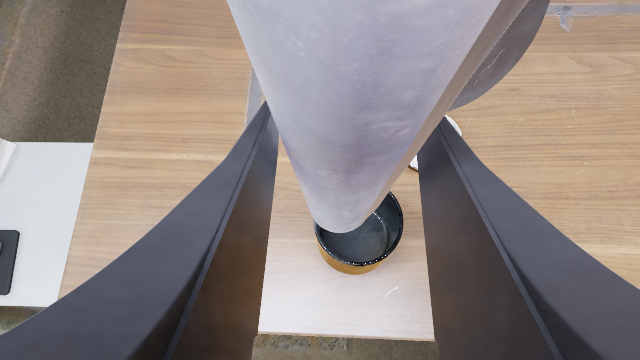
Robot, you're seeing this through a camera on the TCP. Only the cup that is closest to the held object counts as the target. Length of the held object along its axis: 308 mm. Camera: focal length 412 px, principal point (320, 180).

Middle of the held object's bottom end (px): (339, 202)
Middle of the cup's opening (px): (358, 219)
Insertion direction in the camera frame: [0.03, 0.31, 0.95]
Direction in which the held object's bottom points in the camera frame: [0.03, 0.21, 0.98]
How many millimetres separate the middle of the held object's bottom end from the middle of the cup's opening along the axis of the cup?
Hard to tell from nearly end-on: about 83 to 126 mm. A side view would help.
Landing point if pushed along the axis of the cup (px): (338, 232)
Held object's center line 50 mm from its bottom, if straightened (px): (340, 181)
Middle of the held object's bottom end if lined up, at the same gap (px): (367, 185)
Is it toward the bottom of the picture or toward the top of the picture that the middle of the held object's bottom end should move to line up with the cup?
Up
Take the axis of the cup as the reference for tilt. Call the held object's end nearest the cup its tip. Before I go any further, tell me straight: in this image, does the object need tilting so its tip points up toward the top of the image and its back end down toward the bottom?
No
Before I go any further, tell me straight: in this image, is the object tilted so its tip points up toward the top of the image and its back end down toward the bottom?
Yes
